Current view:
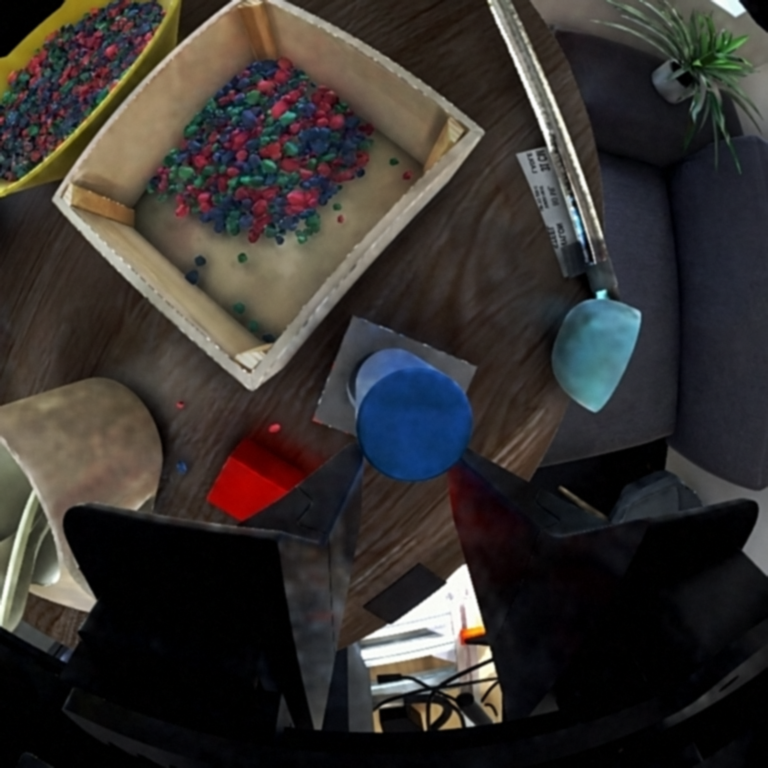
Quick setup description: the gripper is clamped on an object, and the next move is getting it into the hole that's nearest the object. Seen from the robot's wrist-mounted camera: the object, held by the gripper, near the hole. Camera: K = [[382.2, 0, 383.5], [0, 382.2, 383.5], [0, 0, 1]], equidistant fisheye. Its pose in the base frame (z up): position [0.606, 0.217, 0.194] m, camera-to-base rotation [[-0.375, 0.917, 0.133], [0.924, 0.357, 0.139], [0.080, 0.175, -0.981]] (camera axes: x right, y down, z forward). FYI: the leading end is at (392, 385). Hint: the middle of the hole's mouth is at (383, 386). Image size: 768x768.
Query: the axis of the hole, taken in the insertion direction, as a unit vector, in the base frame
[0.00, 0.00, -1.00]

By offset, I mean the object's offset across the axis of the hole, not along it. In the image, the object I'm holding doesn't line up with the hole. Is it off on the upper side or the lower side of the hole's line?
upper

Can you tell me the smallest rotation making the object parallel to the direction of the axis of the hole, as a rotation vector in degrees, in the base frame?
[0, 0, 0]

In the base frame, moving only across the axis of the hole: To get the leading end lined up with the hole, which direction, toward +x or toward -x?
+x

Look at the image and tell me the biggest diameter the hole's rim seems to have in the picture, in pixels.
73

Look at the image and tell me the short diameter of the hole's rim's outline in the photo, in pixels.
71

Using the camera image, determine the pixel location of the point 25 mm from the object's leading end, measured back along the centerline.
(400, 398)

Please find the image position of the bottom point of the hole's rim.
(383, 421)

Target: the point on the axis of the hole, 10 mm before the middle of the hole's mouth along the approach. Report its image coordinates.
(385, 391)

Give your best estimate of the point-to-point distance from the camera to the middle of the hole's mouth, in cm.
16.0 cm

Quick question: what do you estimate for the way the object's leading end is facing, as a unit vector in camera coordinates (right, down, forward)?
[-0.07, -0.16, 0.98]

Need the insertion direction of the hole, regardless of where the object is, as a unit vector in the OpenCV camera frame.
[-0.08, -0.17, 0.98]

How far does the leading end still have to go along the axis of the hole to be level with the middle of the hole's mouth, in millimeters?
Hard to tell when looking along the axis: about 0 to 11 mm. A side view would settle it.

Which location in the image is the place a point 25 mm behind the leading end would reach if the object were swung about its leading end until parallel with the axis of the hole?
(400, 398)

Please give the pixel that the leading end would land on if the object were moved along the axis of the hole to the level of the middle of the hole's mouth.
(390, 381)
